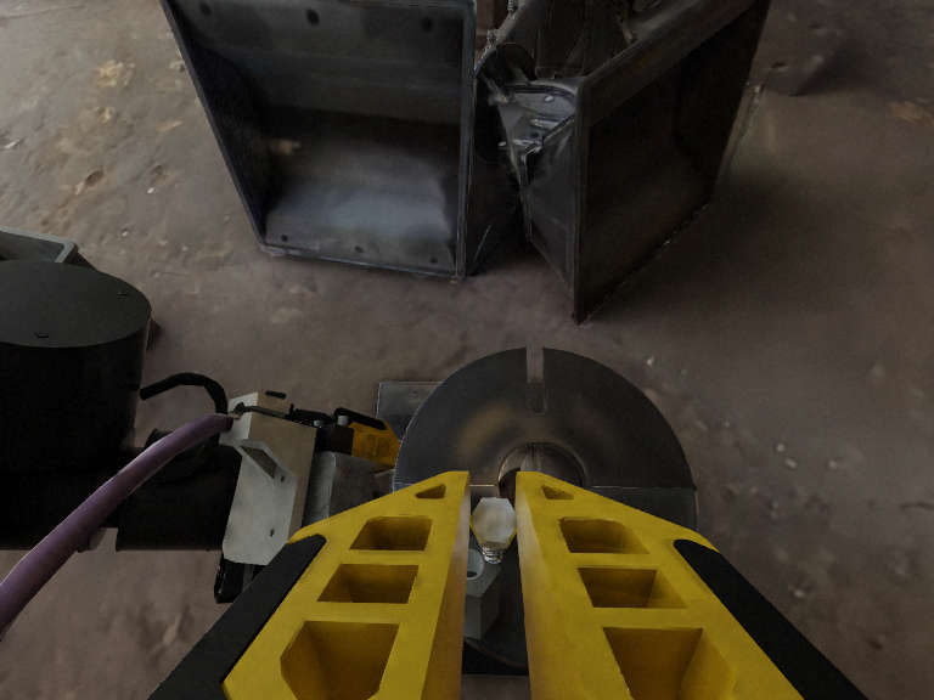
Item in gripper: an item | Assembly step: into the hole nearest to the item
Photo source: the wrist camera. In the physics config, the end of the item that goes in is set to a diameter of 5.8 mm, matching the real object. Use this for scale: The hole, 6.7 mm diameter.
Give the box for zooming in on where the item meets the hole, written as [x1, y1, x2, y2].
[430, 460, 570, 600]
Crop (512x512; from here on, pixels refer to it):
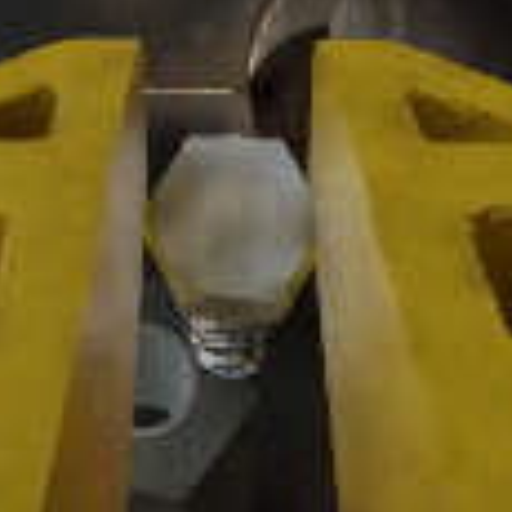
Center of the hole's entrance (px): [141, 378]
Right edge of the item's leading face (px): [271, 336]
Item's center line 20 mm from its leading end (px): [233, 237]
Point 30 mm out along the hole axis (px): [131, 178]
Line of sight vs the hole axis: 20°
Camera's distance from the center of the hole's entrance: 12.4 cm
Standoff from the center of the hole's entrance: 1.2 mm
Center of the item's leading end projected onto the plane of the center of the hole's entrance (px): [230, 342]
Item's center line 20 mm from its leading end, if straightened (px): [236, 207]
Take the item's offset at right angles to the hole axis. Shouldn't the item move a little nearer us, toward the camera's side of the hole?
Yes
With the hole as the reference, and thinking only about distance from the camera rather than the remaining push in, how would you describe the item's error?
Further from the camera than the target
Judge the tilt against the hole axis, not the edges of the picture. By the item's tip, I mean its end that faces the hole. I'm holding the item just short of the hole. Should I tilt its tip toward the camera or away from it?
Toward the camera.
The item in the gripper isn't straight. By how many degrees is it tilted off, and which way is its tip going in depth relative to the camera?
5°, tip away from the camera
